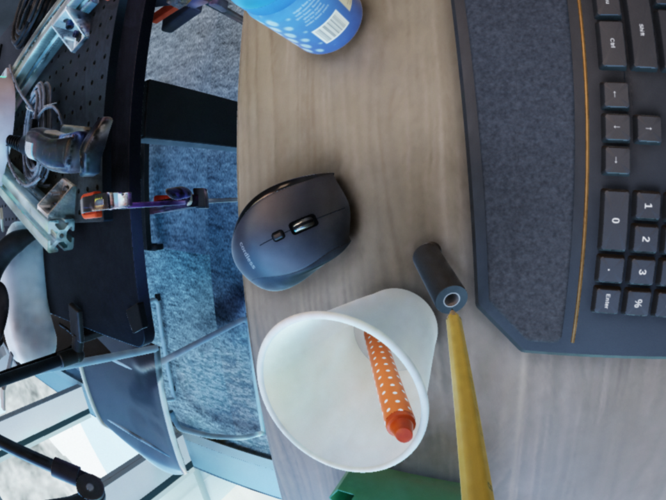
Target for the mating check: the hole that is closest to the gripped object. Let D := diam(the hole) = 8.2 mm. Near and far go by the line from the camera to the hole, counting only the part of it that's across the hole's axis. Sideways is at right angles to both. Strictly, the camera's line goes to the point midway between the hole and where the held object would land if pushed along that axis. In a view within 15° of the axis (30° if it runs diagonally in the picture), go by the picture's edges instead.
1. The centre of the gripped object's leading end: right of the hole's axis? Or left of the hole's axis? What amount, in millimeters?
Left, 2.2 mm
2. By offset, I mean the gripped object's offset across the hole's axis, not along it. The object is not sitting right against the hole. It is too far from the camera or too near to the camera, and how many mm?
Too near to the camera, by 1.2 mm.
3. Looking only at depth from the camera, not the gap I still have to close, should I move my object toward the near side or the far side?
Toward the far side.
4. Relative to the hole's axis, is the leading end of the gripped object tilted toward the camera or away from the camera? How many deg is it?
Away, 22°
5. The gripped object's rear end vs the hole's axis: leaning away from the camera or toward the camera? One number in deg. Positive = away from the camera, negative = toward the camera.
-22
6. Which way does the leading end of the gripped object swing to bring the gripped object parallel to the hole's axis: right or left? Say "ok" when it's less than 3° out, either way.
Left
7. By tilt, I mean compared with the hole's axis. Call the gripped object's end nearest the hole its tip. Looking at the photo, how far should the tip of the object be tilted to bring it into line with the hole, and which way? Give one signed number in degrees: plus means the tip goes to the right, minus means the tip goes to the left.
-7°
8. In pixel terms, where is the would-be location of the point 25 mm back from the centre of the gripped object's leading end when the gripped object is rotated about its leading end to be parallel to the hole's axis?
[468, 338]
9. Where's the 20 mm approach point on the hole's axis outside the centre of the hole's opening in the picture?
[464, 321]
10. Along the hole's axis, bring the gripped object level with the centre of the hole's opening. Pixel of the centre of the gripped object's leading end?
[447, 300]
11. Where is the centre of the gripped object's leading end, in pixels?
[452, 308]
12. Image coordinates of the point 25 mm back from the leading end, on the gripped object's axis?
[454, 327]
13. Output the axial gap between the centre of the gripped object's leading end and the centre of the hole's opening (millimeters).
7.9 mm
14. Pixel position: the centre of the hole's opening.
[451, 300]
